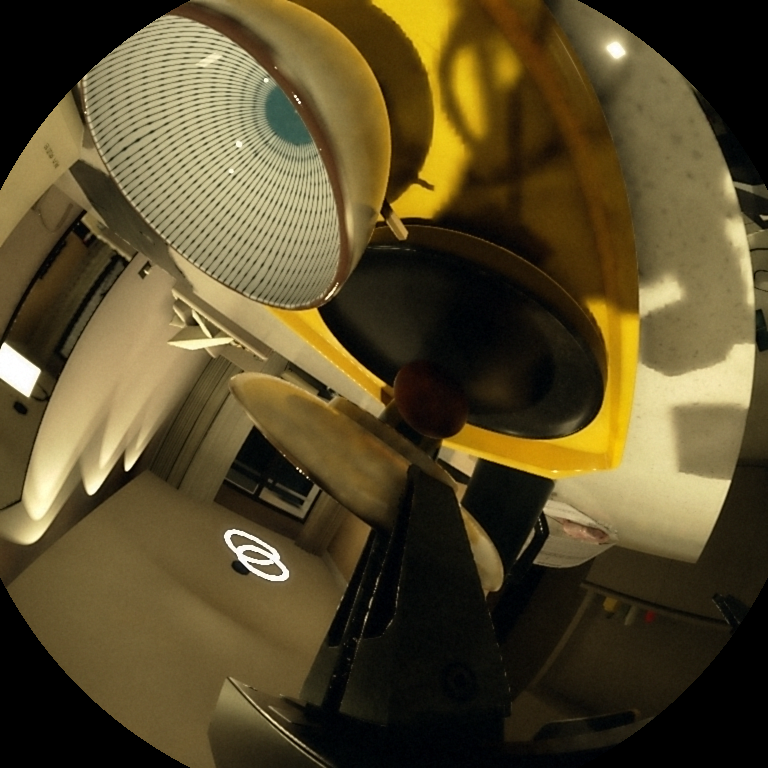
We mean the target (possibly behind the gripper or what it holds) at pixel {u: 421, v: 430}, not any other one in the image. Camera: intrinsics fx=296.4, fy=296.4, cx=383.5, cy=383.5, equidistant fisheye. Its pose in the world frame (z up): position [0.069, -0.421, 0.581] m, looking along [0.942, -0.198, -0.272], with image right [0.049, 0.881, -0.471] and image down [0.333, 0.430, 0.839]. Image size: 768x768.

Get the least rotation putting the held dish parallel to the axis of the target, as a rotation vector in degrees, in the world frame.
[-10, 1, 0]

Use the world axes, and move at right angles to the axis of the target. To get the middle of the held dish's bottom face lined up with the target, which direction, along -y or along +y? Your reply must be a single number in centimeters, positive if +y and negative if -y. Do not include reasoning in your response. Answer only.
0.8

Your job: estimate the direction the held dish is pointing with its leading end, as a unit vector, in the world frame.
[0.02, 0.17, -0.99]

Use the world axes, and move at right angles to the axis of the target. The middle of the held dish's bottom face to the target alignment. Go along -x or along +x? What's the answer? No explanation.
+x

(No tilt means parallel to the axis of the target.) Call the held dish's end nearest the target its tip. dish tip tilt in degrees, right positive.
10

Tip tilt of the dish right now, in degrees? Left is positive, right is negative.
-10°

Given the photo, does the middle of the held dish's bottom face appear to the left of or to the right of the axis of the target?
Left

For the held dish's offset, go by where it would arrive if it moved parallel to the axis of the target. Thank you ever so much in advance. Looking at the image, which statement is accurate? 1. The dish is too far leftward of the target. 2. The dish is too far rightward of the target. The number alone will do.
1

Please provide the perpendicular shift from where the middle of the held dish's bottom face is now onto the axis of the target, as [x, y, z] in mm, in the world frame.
[15.8, 8.3, 0.0]

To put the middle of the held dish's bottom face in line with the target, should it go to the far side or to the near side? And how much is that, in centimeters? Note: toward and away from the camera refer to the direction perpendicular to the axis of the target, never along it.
Hard to tell from this view: probably between 1.0 cm to the far side and 2.4 cm to the far side. A closer look or another angle would help.
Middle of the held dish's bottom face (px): (396, 445)
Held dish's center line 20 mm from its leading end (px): (375, 472)
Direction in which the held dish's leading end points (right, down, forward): [0.61, -0.75, 0.25]
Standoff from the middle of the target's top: 1.7 cm
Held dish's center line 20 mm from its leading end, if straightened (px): (380, 476)
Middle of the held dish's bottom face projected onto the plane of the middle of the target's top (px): (410, 419)
